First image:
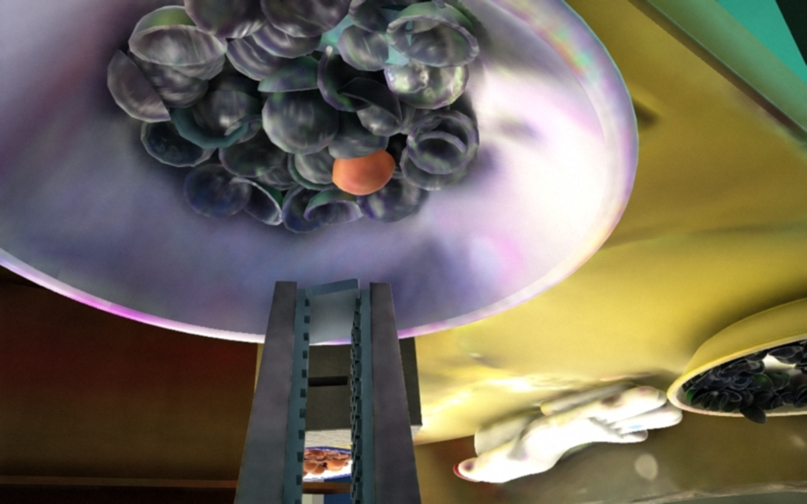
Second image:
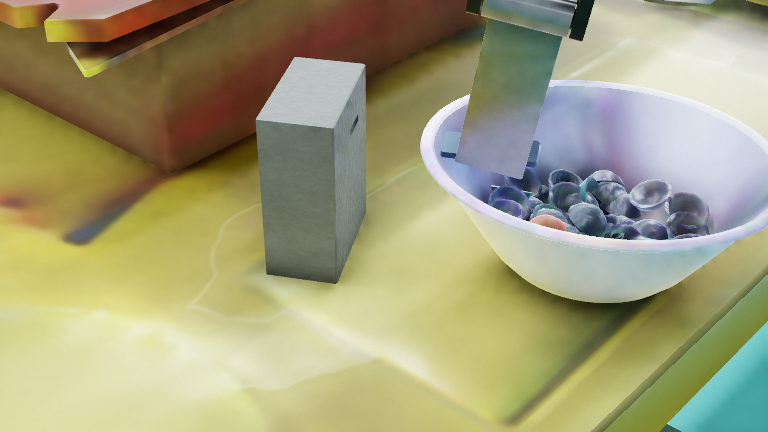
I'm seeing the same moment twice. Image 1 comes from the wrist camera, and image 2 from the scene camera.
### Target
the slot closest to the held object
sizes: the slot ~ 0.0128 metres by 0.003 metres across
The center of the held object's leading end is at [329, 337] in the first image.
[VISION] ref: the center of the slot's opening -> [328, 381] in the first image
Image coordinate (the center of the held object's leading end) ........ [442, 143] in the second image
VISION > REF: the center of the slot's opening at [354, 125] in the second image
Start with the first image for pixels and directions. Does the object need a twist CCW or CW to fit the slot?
It needs an 11° twist CW.

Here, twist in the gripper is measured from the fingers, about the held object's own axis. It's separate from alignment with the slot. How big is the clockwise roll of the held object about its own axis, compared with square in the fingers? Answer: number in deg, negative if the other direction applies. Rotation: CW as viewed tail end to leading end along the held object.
-13

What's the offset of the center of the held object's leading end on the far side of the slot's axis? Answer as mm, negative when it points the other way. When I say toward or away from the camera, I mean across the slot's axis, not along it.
+3

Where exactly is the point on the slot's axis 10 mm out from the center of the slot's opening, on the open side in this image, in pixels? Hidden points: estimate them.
[328, 372]

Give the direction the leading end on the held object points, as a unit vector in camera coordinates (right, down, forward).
[-0.14, 0.45, 0.88]

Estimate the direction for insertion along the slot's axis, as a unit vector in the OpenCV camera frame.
[-0.12, 0.46, 0.88]

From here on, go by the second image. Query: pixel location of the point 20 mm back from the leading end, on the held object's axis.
[498, 149]

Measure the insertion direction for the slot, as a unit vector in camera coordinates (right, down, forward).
[-0.98, -0.12, 0.17]

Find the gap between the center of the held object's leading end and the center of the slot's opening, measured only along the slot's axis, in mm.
32 mm

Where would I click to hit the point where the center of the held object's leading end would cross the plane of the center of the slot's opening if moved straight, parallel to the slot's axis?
[354, 133]

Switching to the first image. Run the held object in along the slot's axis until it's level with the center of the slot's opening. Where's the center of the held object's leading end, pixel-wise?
[328, 371]

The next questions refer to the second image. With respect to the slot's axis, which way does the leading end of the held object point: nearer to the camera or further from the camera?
Further

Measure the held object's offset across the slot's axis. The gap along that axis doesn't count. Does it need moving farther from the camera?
No.

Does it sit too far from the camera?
Yes.
